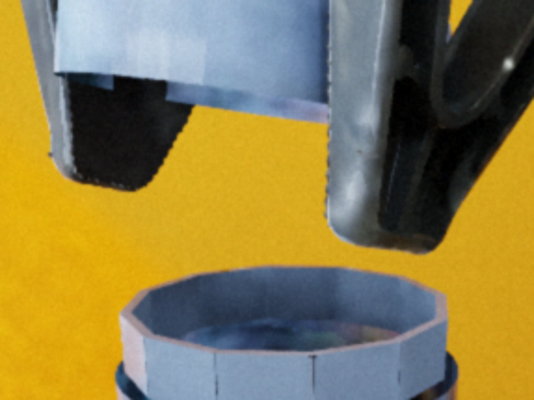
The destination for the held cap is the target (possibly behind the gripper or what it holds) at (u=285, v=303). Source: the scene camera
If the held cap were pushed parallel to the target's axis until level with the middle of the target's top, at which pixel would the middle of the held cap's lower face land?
[256, 307]
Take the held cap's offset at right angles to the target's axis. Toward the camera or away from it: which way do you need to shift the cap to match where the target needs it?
Away
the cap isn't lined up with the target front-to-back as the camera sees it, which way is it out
forward, toward the camera
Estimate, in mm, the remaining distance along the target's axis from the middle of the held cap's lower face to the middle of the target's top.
23.8 mm
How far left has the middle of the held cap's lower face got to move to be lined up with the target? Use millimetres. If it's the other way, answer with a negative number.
-3.7
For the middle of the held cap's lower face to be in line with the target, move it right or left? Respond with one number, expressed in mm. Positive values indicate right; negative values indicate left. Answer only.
3.7
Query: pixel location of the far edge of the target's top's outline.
[282, 264]
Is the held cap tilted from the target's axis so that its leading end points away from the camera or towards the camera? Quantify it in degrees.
towards, 8.5 degrees
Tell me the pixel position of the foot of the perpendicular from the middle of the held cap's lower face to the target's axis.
[282, 104]
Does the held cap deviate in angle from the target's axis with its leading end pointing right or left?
left
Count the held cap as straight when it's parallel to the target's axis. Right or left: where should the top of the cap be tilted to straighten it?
left
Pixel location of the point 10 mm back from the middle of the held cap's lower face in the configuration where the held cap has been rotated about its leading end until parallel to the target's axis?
[248, 9]
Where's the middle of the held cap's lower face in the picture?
[251, 106]
